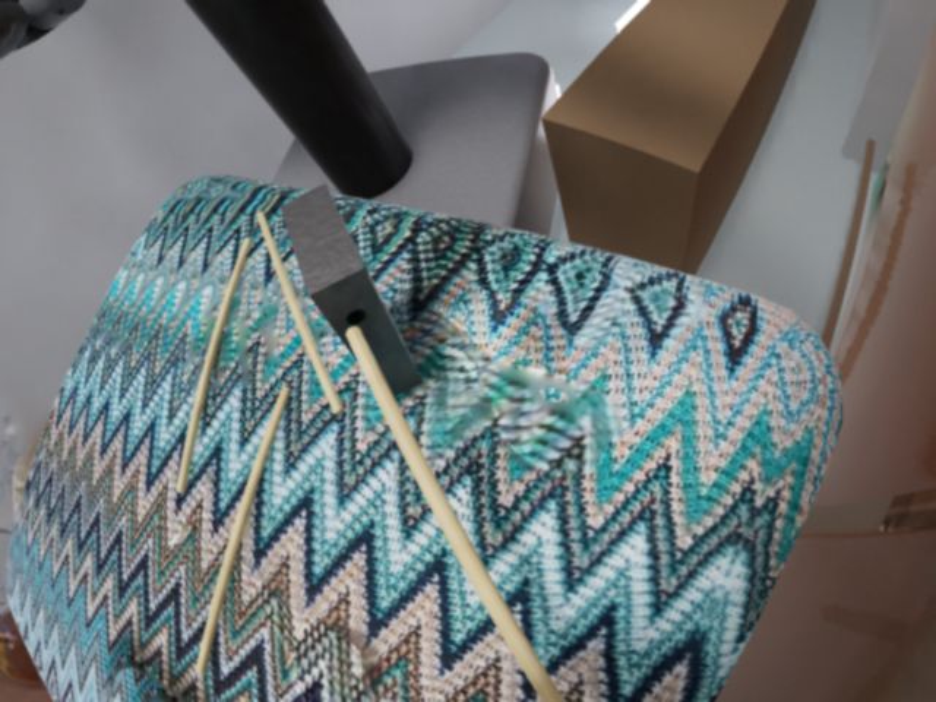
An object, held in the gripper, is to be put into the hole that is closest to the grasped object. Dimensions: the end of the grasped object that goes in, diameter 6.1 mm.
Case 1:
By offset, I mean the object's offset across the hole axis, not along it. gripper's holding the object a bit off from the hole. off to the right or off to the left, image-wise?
to the left
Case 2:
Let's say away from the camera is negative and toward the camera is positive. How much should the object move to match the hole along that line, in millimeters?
-2 mm
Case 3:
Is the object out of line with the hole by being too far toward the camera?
Yes
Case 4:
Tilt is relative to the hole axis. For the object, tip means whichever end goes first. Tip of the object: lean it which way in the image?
Right
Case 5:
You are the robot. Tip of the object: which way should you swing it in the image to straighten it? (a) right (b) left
a
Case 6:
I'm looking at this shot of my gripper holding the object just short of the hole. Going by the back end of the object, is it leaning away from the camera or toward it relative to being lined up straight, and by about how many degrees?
Away from the camera, 9.7°
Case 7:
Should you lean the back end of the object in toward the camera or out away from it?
toward
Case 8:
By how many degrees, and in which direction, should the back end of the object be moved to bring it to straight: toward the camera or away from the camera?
9.7°, toward the camera
